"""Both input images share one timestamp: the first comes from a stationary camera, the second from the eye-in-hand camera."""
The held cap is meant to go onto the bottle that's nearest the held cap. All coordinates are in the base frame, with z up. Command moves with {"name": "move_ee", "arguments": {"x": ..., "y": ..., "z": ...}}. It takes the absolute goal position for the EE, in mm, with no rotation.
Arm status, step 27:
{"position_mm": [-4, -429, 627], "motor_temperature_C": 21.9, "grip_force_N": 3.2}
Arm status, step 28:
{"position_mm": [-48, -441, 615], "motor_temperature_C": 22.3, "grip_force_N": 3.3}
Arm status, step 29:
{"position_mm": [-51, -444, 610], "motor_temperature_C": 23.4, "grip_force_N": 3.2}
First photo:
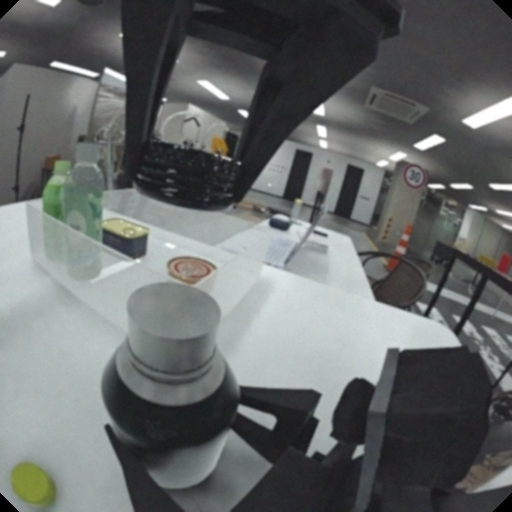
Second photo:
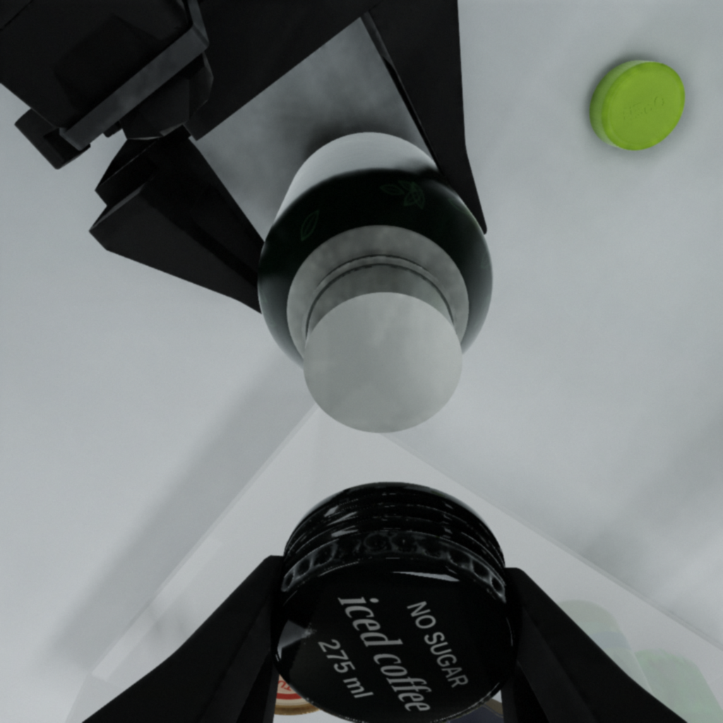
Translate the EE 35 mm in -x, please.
{"name": "move_ee", "arguments": {"x": -86, "y": -444, "z": 610}}
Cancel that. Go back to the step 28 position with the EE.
{"name": "move_ee", "arguments": {"x": -48, "y": -441, "z": 615}}
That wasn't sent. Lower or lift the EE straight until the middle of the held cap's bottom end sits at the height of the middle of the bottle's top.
{"name": "move_ee", "arguments": {"x": -51, "y": -444, "z": 576}}
